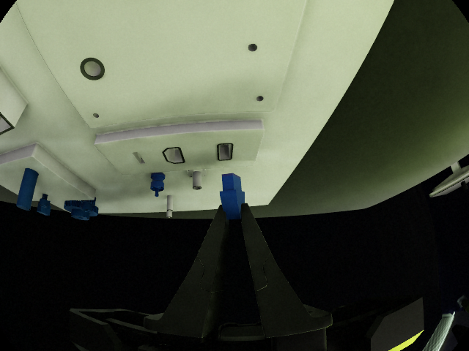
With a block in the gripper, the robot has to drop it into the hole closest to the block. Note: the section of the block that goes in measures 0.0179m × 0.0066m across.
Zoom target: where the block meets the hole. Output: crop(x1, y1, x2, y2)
crop(150, 90, 290, 230)
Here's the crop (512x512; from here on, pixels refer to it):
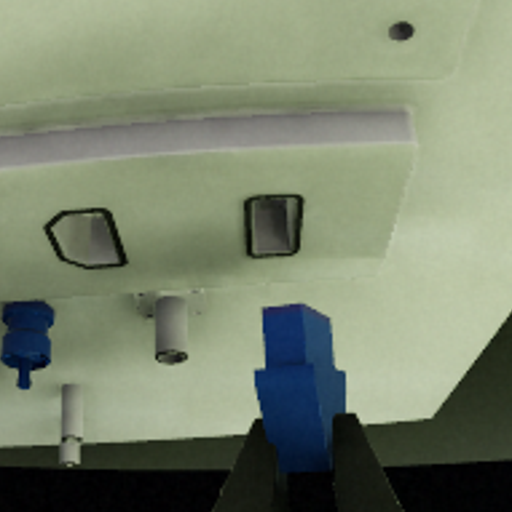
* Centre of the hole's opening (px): [273, 228]
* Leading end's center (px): [298, 313]
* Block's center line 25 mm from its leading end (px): [310, 465]
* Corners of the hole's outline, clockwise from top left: [253, 201], [294, 199], [291, 251], [254, 254]
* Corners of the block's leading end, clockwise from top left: [261, 307], [301, 302], [330, 317], [295, 322]
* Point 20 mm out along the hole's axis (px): [281, 321]
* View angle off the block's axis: 80.7 degrees
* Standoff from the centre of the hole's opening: 24.2 mm
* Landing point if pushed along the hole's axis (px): [285, 192]
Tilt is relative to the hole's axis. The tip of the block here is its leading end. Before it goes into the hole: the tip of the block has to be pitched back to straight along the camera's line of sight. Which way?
Away from the lens
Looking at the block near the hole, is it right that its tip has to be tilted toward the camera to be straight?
No
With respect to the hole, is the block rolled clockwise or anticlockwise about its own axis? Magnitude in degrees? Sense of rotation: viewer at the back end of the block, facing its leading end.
Anticlockwise, 20.6 degrees
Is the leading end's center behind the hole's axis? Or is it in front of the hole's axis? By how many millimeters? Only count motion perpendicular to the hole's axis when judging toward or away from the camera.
In front, 12.0 mm
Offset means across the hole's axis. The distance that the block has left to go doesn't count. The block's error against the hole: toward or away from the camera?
Toward
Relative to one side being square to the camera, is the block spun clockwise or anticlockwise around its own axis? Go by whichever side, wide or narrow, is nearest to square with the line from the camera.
Anticlockwise
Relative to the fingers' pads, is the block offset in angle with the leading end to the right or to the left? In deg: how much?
Left, 0.5 degrees
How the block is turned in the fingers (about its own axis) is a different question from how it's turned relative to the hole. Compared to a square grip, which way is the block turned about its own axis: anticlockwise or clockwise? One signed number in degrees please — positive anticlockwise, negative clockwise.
11.8
